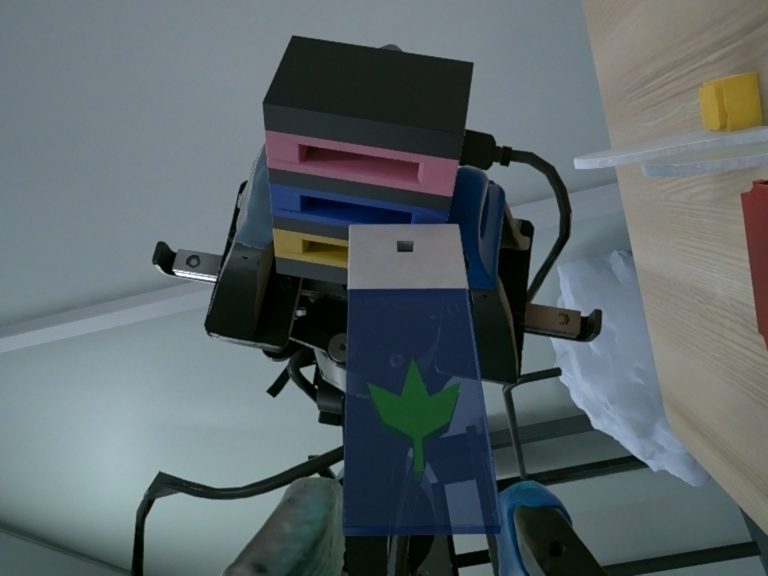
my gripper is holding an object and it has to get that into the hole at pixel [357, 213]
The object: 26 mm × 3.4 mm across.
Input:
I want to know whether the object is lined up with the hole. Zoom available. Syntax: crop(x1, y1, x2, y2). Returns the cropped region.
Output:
crop(90, 100, 550, 560)
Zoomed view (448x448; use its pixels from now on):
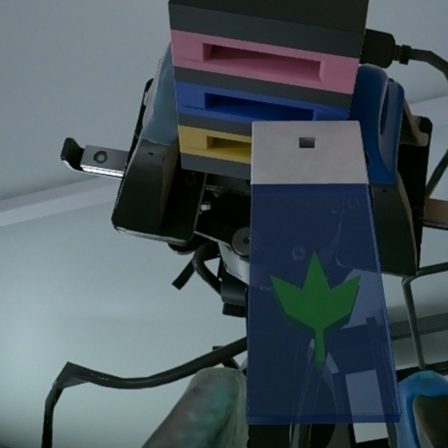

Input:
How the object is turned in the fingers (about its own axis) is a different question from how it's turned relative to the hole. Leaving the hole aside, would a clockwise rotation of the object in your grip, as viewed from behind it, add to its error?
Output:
Yes

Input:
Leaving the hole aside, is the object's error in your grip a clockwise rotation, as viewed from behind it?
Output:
Yes

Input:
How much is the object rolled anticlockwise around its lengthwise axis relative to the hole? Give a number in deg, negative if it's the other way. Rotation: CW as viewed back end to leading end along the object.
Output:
3.9

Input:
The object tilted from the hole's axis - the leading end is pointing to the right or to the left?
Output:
Left

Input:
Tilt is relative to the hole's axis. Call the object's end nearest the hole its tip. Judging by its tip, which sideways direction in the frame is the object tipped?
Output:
Left

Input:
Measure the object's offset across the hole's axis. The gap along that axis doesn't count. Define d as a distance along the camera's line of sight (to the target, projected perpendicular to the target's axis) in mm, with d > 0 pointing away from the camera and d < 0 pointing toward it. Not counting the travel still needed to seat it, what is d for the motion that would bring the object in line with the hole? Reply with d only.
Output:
3

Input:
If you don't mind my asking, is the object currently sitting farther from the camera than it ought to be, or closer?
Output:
closer

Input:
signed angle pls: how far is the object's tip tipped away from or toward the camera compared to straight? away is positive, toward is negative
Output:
+8.1°

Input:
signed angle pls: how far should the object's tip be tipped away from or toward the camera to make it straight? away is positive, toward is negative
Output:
-8.1°

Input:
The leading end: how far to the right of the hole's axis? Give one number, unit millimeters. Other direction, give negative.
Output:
12

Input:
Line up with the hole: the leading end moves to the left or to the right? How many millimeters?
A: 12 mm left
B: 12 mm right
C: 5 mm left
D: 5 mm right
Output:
A

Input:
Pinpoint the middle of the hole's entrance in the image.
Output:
[260, 110]

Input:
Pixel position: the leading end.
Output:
[305, 125]

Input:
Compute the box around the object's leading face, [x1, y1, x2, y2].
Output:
[252, 120, 359, 130]

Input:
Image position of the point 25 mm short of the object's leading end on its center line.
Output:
[310, 198]

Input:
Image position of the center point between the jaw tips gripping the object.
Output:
[323, 347]

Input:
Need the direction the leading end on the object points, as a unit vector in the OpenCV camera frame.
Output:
[-0.02, -0.70, 0.71]

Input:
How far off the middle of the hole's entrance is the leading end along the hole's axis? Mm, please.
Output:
4 mm

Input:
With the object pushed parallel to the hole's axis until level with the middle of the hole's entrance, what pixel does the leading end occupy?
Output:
[308, 113]

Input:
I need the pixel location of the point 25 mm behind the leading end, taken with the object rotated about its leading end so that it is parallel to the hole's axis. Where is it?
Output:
[289, 205]

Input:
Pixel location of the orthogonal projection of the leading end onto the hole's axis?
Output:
[257, 122]

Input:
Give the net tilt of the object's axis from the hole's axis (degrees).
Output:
12.1
